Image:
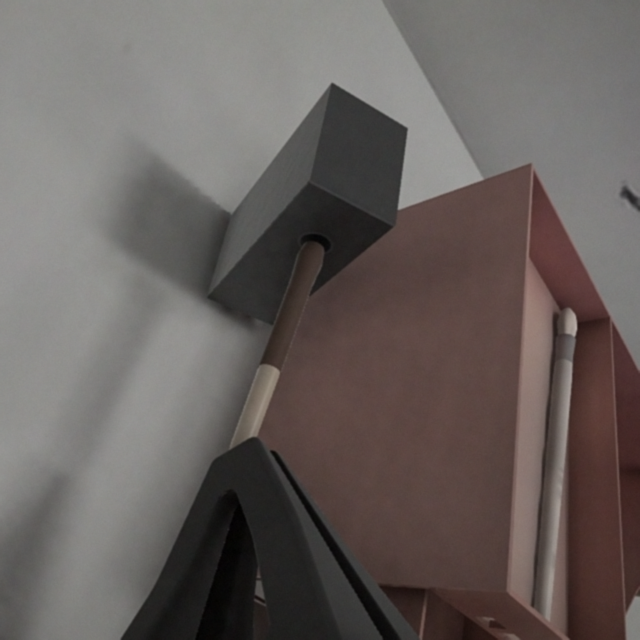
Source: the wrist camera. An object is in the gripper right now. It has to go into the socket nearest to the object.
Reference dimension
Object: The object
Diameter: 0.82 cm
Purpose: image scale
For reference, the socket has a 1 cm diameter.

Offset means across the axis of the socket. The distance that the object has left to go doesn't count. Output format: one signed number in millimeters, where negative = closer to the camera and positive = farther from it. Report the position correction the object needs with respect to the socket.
3.2
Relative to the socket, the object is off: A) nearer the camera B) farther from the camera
A
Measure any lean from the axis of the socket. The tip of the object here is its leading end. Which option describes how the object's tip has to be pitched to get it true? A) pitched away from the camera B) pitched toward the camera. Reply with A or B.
B
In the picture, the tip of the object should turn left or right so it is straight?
left
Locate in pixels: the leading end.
(314, 248)
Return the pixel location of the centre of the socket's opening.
(315, 243)
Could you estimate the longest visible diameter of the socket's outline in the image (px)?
31
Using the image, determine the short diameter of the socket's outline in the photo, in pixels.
19
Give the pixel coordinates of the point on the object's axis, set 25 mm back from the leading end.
(290, 311)
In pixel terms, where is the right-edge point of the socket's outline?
(330, 246)
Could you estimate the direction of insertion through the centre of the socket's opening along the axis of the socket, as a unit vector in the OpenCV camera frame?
[0.16, -0.85, 0.50]
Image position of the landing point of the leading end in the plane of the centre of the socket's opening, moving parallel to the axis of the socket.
(316, 237)
